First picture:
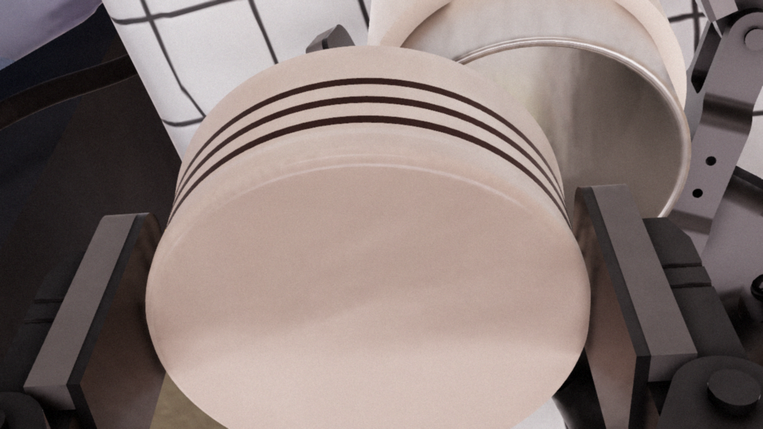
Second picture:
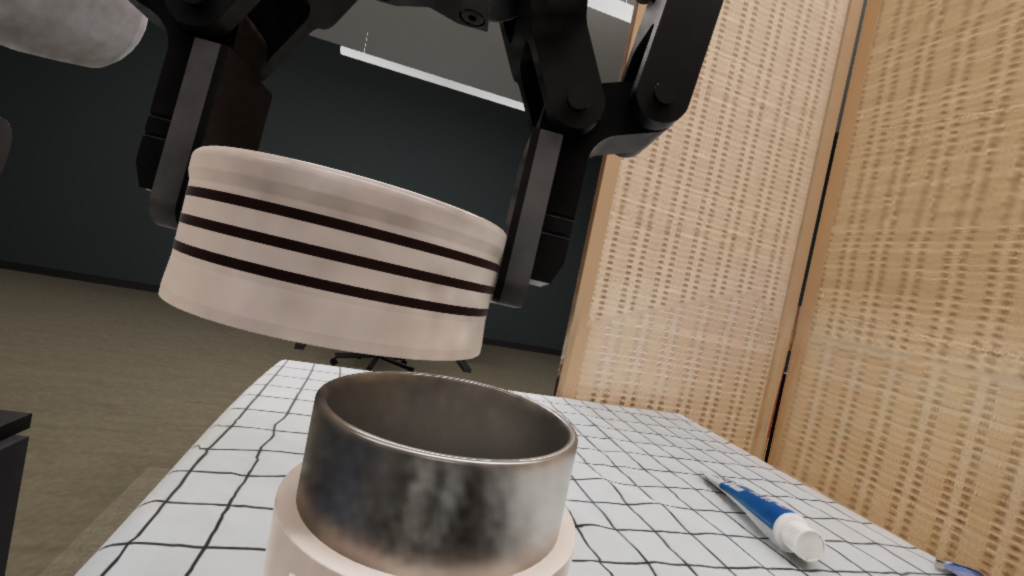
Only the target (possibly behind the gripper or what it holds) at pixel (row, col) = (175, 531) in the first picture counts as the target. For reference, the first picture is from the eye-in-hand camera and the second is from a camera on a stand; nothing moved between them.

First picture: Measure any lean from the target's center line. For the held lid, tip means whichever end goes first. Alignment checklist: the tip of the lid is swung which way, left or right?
left
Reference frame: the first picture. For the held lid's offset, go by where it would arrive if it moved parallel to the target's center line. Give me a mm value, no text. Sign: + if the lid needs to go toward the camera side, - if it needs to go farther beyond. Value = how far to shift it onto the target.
-3
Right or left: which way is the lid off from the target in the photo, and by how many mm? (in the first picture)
Left, 28 mm
